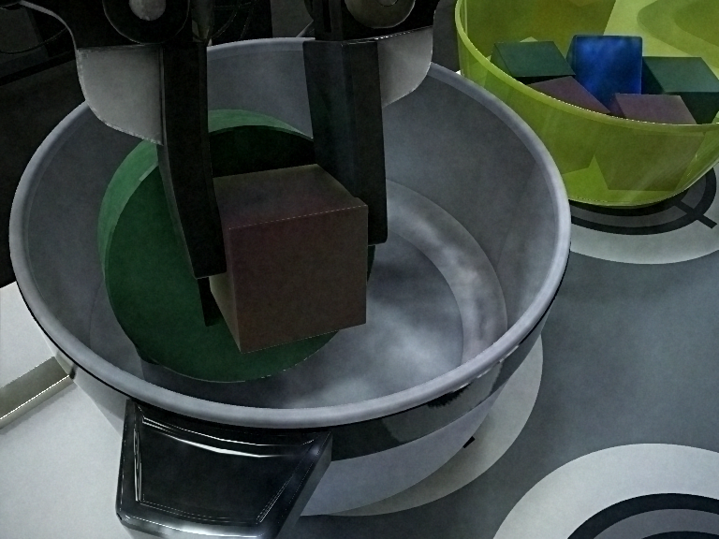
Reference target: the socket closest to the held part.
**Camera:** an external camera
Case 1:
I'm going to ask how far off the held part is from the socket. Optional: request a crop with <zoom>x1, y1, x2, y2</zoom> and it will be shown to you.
<zoom>110, 40, 460, 390</zoom>
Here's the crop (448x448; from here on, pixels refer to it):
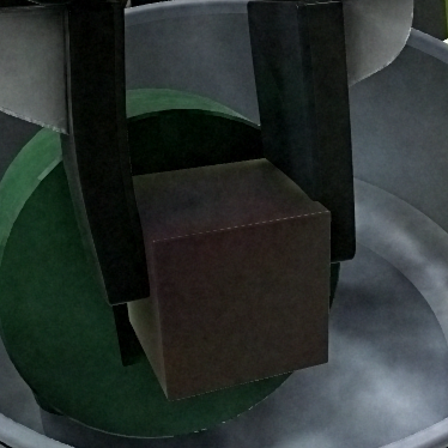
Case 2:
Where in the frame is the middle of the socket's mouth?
(183, 287)
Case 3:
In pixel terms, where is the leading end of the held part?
(196, 240)
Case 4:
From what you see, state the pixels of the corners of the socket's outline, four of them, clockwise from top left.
(100, 233), (245, 206), (256, 333), (122, 366)
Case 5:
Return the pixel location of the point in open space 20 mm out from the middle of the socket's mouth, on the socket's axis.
(219, 334)
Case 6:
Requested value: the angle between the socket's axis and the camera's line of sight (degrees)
28 degrees
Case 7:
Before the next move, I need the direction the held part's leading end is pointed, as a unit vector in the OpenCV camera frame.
[-0.42, -0.43, 0.80]
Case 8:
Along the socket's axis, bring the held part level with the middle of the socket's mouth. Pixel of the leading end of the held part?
(183, 225)
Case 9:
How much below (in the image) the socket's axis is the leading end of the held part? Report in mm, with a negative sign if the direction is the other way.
-11.7
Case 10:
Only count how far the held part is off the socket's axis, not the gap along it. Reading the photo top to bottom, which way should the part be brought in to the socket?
Toward the bottom
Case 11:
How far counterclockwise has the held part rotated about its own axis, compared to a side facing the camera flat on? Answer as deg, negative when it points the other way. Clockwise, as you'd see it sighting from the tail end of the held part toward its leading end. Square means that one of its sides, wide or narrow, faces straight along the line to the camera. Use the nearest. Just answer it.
-30
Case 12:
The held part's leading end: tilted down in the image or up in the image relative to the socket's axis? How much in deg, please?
Up, 3 degrees
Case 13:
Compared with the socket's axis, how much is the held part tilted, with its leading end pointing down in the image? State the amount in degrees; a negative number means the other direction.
-3
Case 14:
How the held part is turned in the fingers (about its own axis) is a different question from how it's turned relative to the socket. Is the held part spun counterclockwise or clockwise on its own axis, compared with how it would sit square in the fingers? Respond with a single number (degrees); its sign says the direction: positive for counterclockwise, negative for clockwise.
-1
